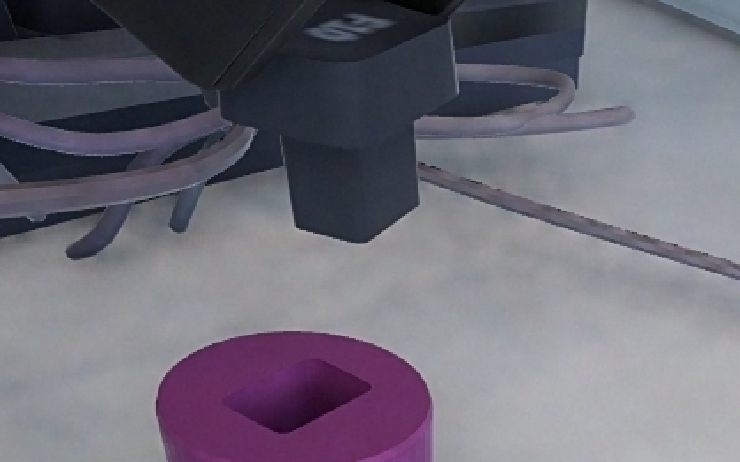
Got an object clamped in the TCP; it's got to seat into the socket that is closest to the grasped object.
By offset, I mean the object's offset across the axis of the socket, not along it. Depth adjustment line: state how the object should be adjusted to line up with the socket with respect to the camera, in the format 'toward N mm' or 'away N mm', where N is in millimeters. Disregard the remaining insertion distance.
toward 1.4 mm
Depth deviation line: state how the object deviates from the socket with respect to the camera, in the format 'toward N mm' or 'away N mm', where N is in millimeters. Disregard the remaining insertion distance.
away 1.4 mm
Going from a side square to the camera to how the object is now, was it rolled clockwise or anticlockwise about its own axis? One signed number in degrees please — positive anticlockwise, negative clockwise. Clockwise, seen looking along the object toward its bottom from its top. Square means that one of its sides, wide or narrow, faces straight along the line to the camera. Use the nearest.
-32.3
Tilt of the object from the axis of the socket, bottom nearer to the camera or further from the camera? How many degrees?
Further, 0.5°
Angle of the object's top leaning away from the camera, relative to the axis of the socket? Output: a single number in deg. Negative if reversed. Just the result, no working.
-0.5
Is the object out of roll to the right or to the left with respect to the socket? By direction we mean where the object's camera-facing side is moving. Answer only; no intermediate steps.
Right
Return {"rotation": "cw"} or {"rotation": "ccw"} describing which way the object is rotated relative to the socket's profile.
{"rotation": "ccw"}
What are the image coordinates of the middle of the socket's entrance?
(299, 393)
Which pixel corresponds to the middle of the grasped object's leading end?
(359, 213)
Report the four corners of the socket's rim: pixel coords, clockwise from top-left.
(215, 400), (313, 355), (377, 387), (282, 436)
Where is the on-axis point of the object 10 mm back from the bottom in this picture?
(341, 52)
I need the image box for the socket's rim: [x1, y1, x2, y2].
[215, 355, 377, 436]
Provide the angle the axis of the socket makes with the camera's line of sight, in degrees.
58.7°
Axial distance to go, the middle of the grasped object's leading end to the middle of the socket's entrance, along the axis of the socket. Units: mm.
13.5 mm
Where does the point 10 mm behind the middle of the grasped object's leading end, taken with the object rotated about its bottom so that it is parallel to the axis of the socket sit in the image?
(350, 52)
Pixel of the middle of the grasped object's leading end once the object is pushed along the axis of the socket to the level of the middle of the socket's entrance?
(368, 384)
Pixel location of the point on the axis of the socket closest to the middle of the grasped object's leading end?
(278, 217)
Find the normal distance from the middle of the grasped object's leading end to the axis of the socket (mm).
5.5 mm
